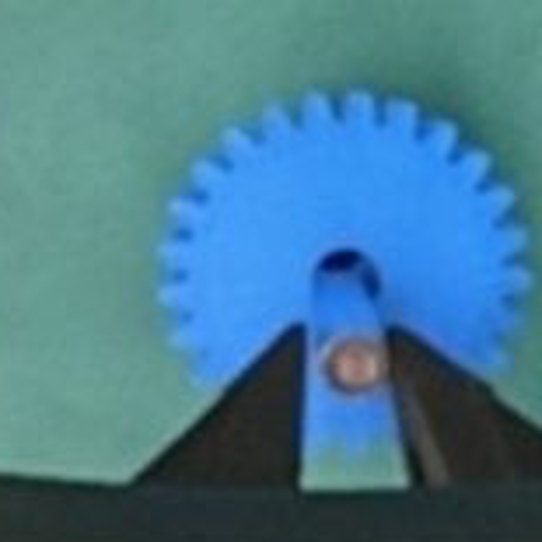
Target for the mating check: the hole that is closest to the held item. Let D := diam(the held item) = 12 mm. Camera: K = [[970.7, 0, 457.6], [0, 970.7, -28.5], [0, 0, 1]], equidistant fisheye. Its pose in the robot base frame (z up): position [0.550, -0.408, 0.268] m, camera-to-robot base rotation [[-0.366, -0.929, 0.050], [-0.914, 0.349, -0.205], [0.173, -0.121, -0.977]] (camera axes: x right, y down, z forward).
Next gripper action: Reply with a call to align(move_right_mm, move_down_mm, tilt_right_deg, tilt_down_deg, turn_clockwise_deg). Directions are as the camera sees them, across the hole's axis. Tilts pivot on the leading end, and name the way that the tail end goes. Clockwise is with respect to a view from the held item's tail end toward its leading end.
align(1.9, -3.5, 0, -1, 0)

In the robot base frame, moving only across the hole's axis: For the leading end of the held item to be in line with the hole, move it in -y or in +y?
-y

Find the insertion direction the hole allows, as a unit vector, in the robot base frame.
[0.00, 0.00, -1.00]

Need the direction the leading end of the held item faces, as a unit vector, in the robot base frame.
[0.02, -0.01, -1.00]

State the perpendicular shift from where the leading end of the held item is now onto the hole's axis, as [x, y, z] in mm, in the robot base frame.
[2.5, -3.1, 0.0]

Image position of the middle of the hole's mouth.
(346, 280)

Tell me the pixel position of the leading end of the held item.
(338, 297)

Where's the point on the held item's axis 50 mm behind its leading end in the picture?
(355, 366)

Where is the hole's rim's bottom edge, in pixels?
(347, 311)

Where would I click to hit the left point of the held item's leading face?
(309, 297)

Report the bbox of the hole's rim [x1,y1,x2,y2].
[314, 250, 378, 311]

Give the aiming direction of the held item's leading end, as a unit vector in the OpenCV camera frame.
[-0.18, 0.10, 0.98]

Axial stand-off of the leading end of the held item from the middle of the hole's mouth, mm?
Unclear from nearly end-on: about 0 to 7 mm. A look from the side would settle it.

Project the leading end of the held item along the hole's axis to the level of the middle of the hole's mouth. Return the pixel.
(337, 296)
